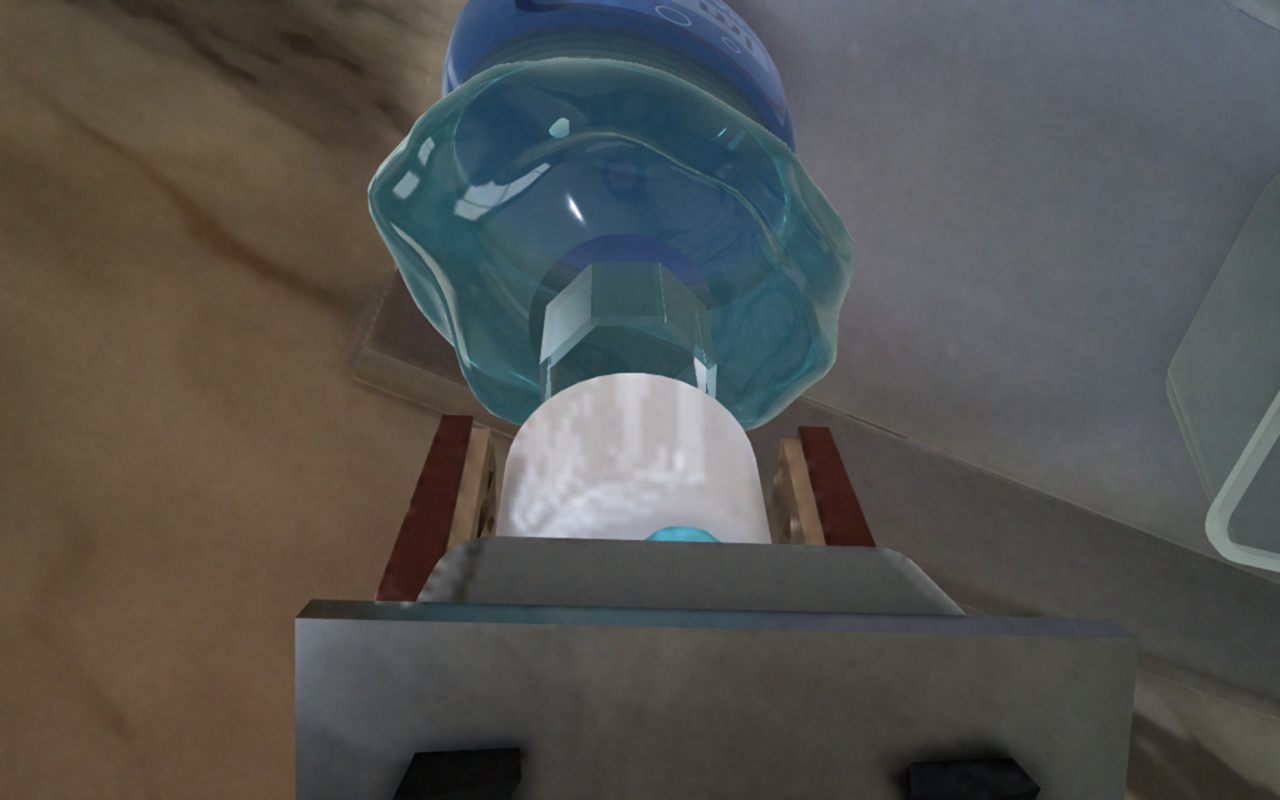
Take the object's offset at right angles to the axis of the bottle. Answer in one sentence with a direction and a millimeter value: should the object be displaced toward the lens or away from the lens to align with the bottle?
It should be displaced 2 mm toward the lens.
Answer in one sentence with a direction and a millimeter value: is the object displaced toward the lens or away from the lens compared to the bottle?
It is displaced 2 mm away from the lens.
